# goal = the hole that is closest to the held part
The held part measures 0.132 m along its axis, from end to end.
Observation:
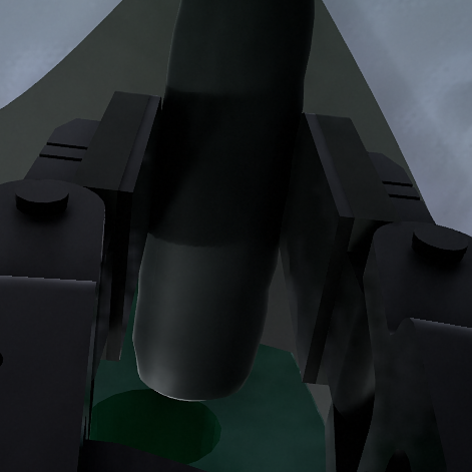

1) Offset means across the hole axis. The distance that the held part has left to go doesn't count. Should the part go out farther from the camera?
Yes

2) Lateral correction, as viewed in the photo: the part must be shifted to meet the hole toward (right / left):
Left

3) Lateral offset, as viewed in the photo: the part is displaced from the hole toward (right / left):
Right

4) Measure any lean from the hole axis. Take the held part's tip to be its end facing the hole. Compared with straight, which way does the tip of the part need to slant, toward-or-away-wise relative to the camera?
Away from the camera

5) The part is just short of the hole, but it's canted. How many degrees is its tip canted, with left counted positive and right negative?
+3.4°

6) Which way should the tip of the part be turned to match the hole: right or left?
Right

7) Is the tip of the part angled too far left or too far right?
Too far left
